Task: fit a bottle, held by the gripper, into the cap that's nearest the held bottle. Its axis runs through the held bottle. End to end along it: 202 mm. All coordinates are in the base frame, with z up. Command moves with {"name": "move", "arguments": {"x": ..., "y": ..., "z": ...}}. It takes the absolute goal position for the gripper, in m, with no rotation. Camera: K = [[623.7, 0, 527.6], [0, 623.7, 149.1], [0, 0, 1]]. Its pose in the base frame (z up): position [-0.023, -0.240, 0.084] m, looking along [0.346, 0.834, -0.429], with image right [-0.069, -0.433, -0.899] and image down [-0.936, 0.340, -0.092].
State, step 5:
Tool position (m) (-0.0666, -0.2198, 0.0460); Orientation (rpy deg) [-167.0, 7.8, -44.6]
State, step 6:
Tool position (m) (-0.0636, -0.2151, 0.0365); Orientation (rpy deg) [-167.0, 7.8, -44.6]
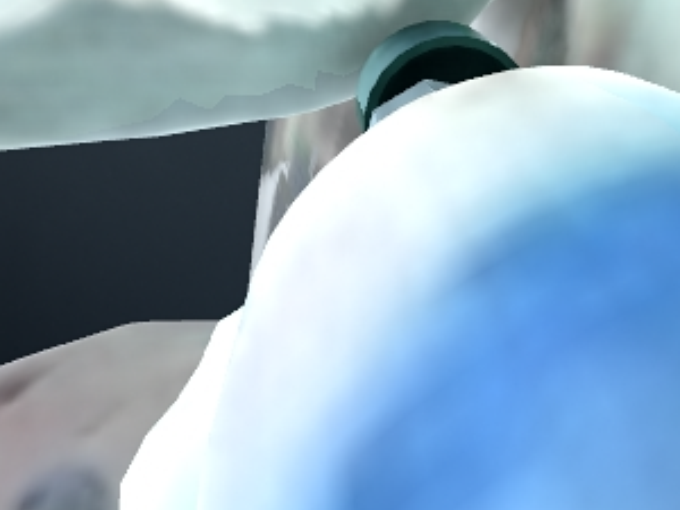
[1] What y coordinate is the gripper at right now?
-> -0.2151
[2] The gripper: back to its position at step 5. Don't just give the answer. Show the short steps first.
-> Now at (-0.0636, -0.2151, 0.0365)
Move by (-0.0030, -0.0047, 0.0095)
x: -0.0636 - 0.0030 = -0.0666
y: -0.2151 - 0.0047 = -0.2198
z: 0.0365 + 0.0095 = 0.0460
=> {"name": "move", "arguments": {"x": -0.0666, "y": -0.2198, "z": 0.0460}}
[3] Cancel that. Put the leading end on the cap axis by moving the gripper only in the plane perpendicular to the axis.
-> {"name": "move", "arguments": {"x": -0.0598, "y": -0.2187, "z": 0.0333}}
